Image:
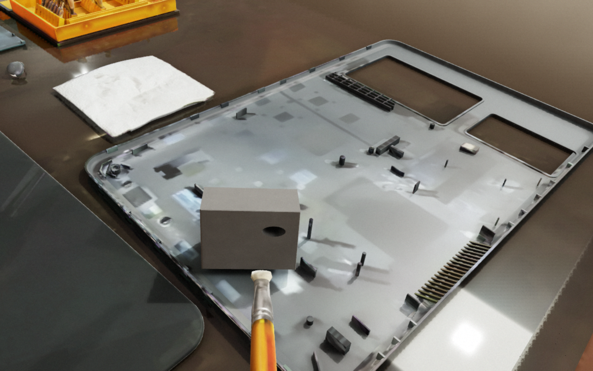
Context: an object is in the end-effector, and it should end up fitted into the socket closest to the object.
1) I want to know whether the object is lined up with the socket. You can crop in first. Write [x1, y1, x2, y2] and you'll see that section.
[160, 181, 350, 371]
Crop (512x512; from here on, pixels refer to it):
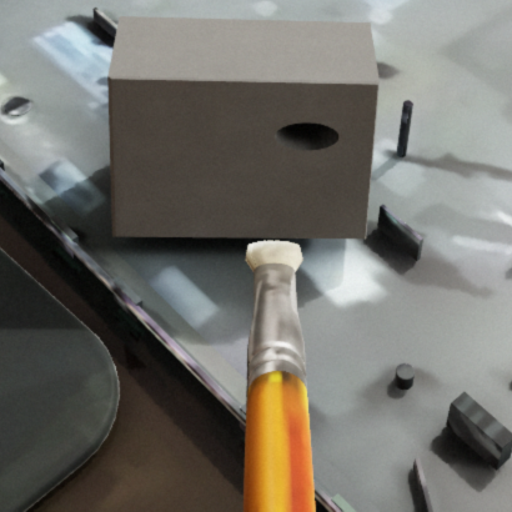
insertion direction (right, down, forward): [-0.07, -0.47, 0.88]
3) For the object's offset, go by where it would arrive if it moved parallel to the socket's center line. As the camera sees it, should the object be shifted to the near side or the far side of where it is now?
the far side
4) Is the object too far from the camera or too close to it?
Too close to the camera, by 5.1 mm.
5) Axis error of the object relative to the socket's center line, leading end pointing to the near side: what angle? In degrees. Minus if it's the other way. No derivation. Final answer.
-8
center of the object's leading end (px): (273, 241)
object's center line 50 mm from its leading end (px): (277, 421)
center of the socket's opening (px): (306, 136)
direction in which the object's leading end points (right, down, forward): [-0.08, -0.34, 0.94]
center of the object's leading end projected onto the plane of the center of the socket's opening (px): (271, 117)
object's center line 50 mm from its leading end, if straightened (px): (277, 462)
